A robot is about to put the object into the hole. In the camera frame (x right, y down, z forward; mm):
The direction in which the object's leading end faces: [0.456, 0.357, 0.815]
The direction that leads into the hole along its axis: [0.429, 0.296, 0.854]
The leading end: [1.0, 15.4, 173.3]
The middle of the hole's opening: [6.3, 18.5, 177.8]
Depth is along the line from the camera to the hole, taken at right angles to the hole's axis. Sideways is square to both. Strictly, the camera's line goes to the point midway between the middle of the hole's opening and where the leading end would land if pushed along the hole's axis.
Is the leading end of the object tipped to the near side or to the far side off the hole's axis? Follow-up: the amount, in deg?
4° to the near side

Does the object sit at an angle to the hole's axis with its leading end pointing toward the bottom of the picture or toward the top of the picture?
down

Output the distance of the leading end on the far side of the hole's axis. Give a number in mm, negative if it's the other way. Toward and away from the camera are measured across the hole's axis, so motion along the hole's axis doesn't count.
3.0
